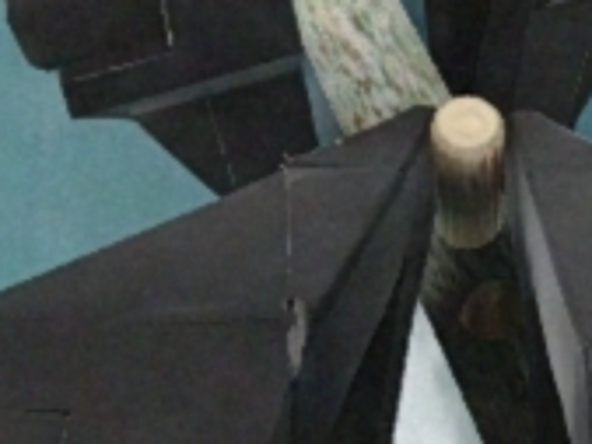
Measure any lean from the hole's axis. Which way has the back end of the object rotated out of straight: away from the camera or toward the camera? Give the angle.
Toward the camera, 14°
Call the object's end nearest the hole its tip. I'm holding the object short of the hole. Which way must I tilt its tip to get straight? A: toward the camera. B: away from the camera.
A
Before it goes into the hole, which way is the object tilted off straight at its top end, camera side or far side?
Camera side
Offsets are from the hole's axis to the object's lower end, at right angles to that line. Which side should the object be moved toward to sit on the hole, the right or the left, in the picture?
right
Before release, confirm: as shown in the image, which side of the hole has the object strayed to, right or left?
Left
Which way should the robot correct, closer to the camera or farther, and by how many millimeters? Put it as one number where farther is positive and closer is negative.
-9.7 mm
